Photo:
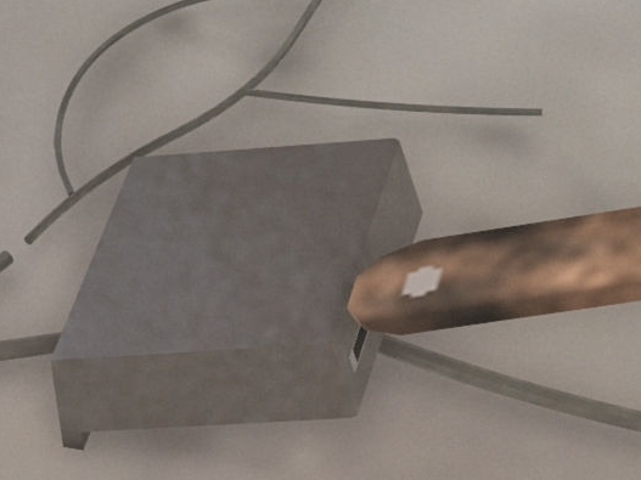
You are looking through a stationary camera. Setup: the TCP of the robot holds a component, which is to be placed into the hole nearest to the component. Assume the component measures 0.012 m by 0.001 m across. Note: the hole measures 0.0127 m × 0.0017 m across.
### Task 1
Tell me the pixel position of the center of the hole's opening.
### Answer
[369, 312]

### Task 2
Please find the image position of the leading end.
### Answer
[353, 295]

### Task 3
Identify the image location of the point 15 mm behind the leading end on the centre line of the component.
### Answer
[500, 273]

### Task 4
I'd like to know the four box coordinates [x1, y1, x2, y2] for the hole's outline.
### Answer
[352, 263, 385, 362]

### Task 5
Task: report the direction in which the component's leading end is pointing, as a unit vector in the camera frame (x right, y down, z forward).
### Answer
[-0.92, 0.12, 0.36]

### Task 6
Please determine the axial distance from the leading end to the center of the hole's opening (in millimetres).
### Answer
2

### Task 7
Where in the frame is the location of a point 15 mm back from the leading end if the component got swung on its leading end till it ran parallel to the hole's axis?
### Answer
[505, 286]

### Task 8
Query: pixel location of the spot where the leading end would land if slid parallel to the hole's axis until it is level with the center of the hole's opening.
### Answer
[333, 297]

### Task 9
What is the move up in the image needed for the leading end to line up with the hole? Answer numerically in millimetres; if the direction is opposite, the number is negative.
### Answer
-2

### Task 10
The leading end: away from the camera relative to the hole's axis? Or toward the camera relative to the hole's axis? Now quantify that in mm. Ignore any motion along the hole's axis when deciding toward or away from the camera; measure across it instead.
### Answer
10 mm toward

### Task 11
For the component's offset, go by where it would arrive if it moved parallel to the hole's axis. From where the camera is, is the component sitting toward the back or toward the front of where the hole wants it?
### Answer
front

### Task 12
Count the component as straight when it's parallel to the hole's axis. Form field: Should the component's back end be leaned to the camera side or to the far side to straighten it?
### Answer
The back end should be leaned 5° to the far side.

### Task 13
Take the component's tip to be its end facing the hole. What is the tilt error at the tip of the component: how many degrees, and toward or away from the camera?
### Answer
5° away from the camera

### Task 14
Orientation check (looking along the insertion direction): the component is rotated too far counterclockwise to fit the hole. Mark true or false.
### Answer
True
